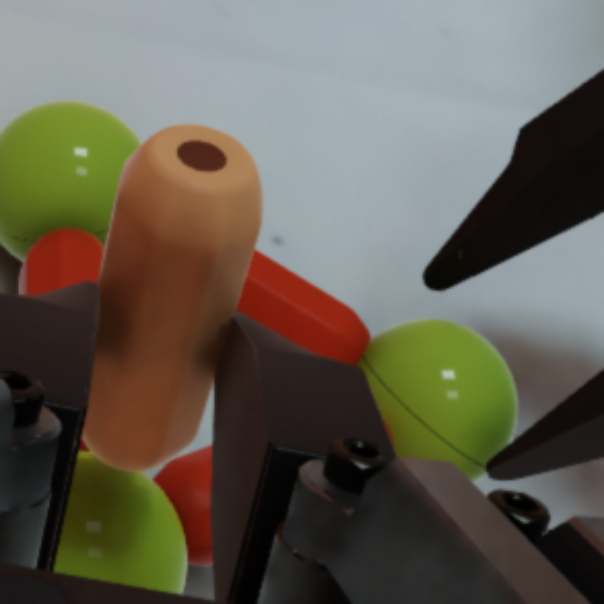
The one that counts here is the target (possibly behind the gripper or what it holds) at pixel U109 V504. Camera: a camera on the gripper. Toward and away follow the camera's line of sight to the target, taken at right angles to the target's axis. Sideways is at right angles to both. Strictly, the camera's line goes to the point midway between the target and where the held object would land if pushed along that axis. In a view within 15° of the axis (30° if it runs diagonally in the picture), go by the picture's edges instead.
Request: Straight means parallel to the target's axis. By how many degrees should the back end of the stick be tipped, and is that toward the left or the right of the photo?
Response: 9°, toward the right.
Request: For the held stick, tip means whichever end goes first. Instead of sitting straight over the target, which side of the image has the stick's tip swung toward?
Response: Right
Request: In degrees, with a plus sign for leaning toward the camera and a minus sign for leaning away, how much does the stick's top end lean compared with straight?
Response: -3°
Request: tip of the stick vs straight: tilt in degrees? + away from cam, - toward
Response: -3°
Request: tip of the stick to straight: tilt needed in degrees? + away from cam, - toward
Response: +3°
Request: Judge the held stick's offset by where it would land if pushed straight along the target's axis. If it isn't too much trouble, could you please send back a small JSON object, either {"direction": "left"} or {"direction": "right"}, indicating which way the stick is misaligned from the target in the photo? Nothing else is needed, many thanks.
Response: {"direction": "left"}
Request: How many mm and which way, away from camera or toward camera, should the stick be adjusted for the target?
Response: 2 mm toward the camera.
